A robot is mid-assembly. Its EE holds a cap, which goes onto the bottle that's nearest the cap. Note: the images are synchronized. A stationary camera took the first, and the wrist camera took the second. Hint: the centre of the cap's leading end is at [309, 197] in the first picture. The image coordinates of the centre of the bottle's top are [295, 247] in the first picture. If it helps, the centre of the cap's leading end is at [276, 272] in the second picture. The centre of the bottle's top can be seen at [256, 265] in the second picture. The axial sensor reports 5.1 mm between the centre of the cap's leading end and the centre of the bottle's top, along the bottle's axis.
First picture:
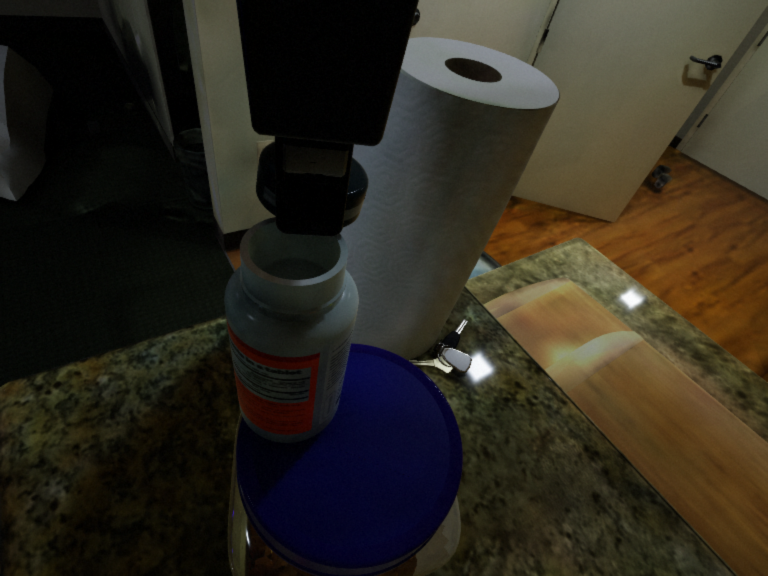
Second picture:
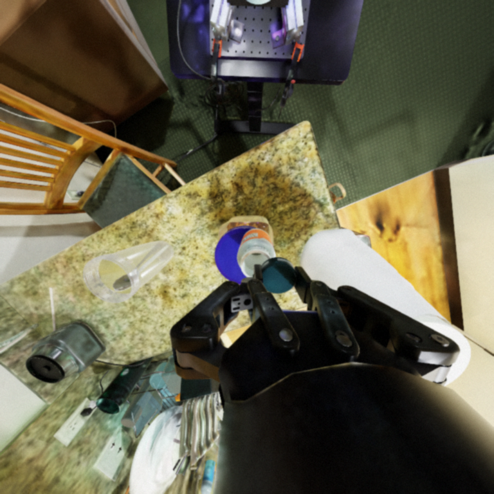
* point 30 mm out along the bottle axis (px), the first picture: [297, 169]
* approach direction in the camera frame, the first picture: [-0.18, 0.68, 0.71]
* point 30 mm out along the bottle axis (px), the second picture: [256, 278]
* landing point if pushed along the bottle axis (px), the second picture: [276, 270]
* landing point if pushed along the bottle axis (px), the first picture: [309, 209]
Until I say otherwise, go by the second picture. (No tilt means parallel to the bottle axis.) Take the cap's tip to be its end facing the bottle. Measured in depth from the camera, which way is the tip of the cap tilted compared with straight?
Toward the camera
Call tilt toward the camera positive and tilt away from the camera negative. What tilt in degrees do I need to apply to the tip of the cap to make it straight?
-8°
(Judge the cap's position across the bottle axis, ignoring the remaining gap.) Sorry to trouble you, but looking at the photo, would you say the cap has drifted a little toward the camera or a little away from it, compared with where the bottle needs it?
away
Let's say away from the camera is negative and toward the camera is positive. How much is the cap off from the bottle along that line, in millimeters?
-8.6 mm
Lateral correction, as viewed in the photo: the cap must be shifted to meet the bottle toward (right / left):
Left
